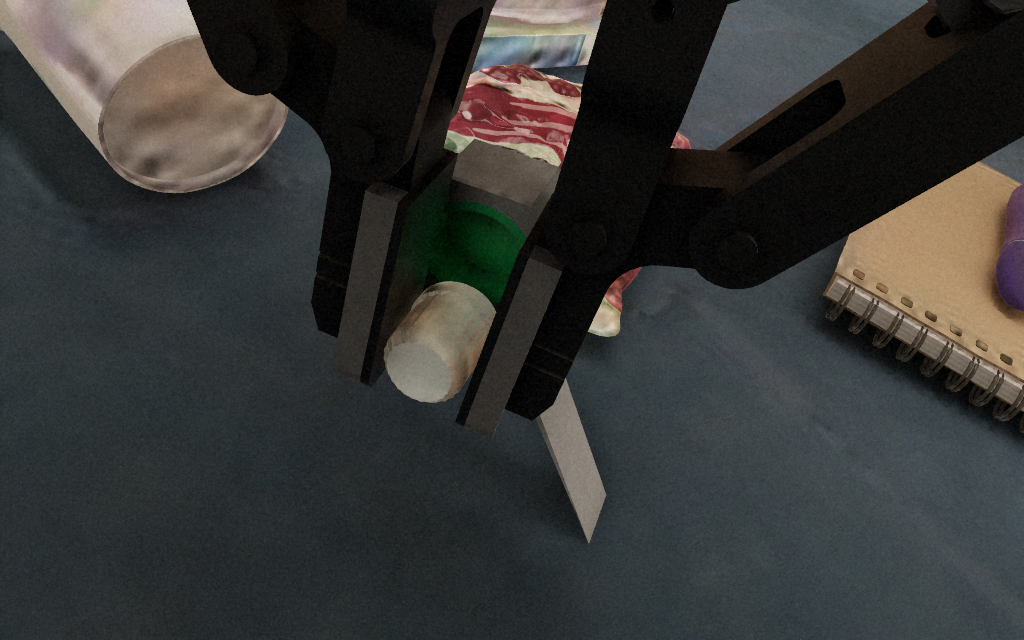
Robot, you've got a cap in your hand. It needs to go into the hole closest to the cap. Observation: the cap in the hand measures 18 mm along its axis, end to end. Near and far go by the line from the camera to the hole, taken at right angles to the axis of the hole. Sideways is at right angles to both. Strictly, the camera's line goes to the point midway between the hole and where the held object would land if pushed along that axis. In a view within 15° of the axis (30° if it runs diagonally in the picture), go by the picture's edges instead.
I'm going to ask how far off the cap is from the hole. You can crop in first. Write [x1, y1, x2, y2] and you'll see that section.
[370, 90, 670, 390]
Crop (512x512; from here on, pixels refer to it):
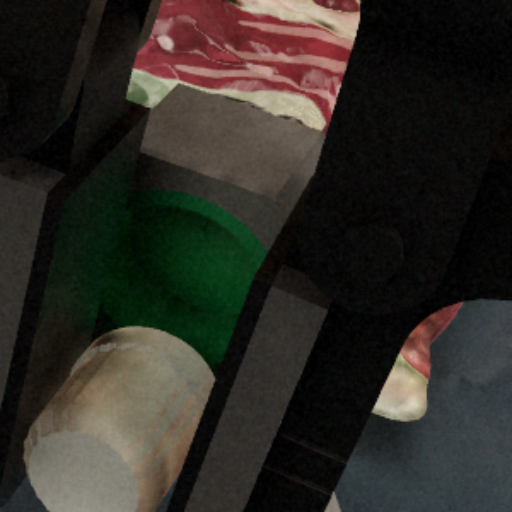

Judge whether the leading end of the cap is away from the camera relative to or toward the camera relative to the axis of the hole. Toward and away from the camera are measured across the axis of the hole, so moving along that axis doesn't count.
Away

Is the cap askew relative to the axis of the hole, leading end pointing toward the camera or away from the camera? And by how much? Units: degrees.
5° away

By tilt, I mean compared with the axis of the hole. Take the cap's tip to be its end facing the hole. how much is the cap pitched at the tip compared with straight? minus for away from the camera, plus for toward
-5°
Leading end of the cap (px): (149, 390)
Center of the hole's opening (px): (177, 287)
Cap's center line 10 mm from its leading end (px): (112, 439)
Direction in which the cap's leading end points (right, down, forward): [0.31, -0.50, 0.81]
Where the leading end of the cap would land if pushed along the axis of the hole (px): (173, 356)
